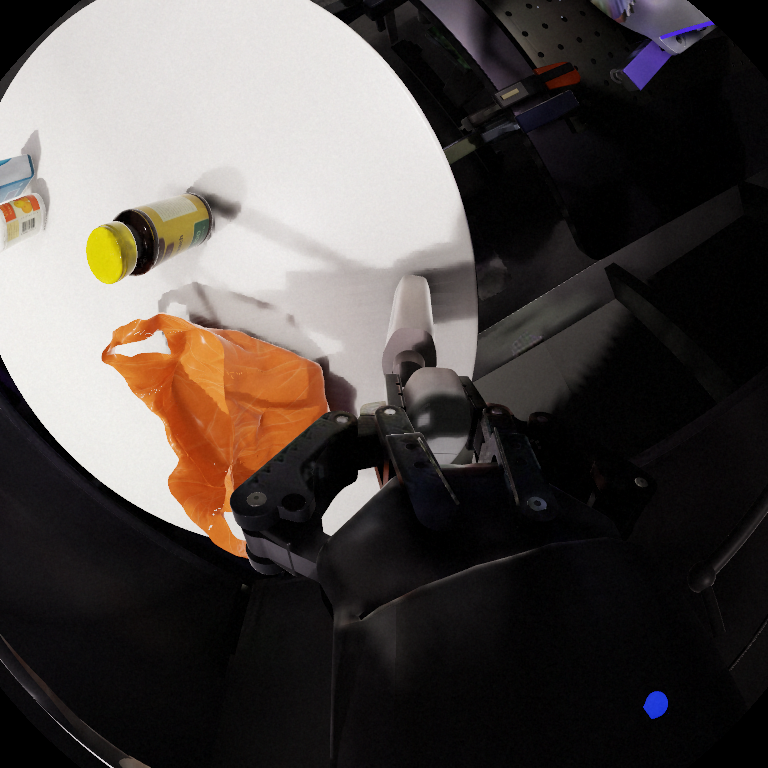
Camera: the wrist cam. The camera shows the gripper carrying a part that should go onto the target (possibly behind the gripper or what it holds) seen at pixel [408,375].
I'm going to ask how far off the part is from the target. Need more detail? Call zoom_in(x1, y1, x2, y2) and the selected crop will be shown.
zoom_in(380, 370, 490, 480)
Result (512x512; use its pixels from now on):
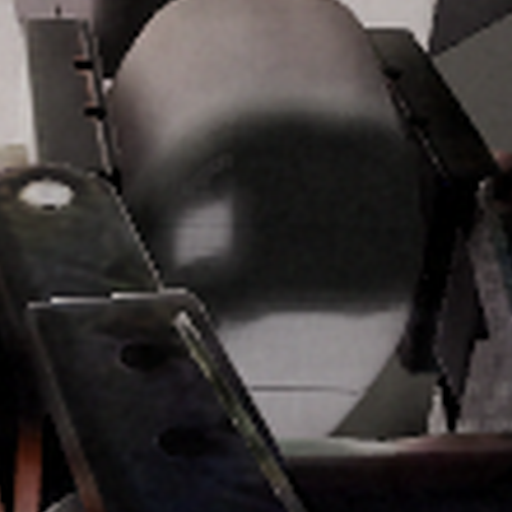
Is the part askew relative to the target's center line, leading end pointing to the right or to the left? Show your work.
Leading end at (230, 173)
20 mm back along its center line: (259, 306)
If it were straight, that would be at (231, 309)
The difference has a component of 28.0 px to the right
At about 10.65 px/mm, that's 28.0 / 10.65 = 2.6 mm
Its back end leans asin(2.6 / 20) = 7° that way, so its leading end points to the left
=> left
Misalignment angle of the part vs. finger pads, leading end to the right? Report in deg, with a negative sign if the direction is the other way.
0
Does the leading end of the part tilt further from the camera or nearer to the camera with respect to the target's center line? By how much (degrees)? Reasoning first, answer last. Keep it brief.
Leading end at (230, 173)
20 mm back along its center line: (259, 306)
If it were straight, that would be at (231, 309)
The difference has a component of 3.2 px nearer to the camera
At about 7.6 px/mm, that's 3.2 / 7.6 = 0.4 mm
Its back end leans asin(0.4 / 20) = 1° that way, so its leading end points further from the camera
=> further, 1°
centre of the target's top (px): (132, 25)
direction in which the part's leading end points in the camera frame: [-0.03, -0.57, 0.82]
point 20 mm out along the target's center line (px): (125, 131)
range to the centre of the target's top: 18.2 cm
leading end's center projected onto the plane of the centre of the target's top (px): (228, 32)
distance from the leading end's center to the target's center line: 11.1 mm
